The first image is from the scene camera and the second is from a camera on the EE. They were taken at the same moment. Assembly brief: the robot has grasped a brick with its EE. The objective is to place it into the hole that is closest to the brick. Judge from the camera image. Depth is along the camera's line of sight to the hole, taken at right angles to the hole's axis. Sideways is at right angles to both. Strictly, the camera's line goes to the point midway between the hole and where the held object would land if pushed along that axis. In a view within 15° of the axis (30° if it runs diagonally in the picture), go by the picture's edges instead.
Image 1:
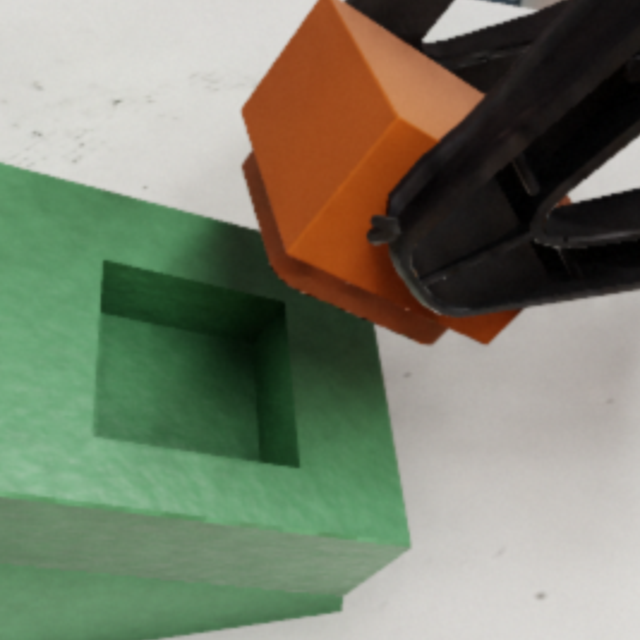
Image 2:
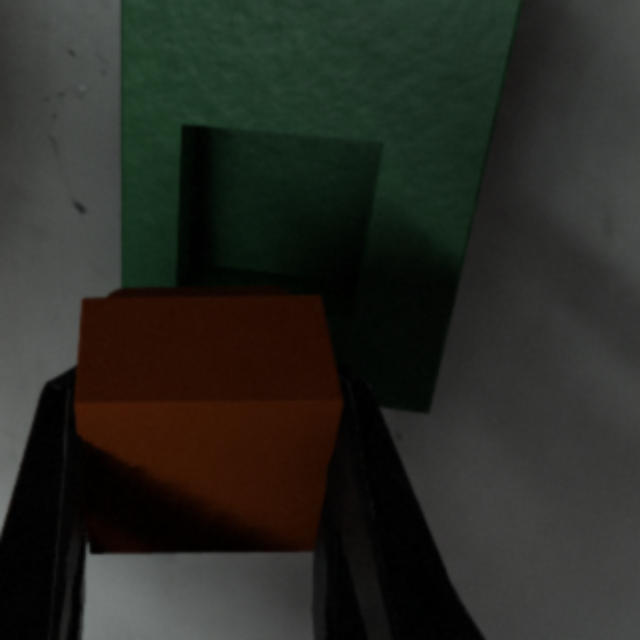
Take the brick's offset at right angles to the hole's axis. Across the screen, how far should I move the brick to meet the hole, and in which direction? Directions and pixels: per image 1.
7 mm to the left
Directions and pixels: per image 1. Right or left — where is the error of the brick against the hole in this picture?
Right
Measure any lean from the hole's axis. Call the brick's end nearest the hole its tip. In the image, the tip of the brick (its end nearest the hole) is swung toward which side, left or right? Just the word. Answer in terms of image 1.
left
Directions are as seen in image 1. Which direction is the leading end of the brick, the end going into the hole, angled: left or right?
left
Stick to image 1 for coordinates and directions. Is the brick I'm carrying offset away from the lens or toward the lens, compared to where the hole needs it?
It's offset toward the lens.
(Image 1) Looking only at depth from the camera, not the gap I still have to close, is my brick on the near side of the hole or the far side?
It's on the near side.
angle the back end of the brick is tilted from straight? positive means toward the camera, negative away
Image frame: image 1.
-17°
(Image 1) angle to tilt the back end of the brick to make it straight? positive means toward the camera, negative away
+17°
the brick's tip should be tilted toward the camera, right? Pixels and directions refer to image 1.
no
